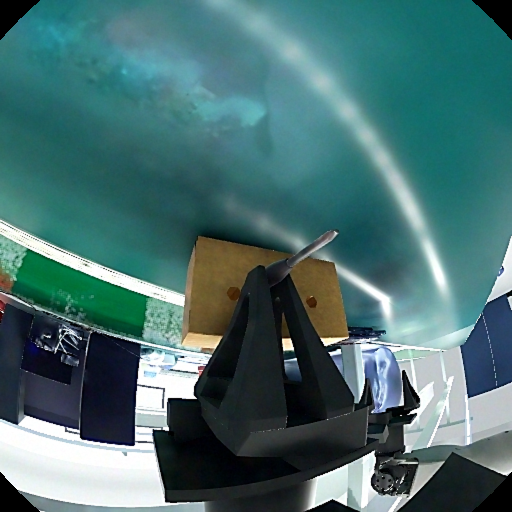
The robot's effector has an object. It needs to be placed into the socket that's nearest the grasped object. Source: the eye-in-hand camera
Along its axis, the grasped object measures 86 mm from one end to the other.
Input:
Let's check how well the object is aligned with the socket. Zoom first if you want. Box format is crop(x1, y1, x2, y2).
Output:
crop(190, 250, 290, 350)
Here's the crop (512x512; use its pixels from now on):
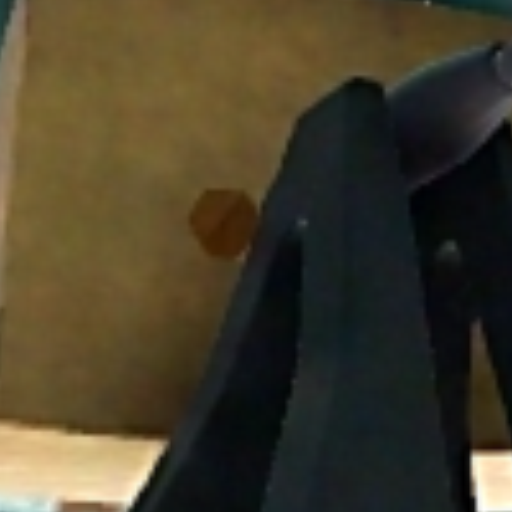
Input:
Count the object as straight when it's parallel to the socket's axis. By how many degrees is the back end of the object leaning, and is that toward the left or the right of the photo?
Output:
2°, toward the right.
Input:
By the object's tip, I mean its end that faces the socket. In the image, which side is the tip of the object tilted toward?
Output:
Left
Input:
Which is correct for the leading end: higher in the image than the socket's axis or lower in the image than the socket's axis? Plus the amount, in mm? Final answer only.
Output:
lower, 0.6 mm
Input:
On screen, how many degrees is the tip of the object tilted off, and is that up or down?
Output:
7°, up
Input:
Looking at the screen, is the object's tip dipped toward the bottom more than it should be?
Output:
No
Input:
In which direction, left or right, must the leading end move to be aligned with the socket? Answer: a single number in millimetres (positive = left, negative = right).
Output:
6.0
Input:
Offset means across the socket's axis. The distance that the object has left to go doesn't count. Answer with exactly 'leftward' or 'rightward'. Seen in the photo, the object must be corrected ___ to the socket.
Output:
leftward
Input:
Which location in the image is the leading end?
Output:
(290, 212)
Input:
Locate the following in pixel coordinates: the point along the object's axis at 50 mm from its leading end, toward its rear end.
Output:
(495, 78)
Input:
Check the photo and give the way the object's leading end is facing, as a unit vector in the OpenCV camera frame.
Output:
[-0.41, 0.38, 0.83]
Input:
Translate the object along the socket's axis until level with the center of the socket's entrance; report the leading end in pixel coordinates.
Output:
(270, 235)
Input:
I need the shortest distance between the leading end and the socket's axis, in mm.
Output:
6.1 mm
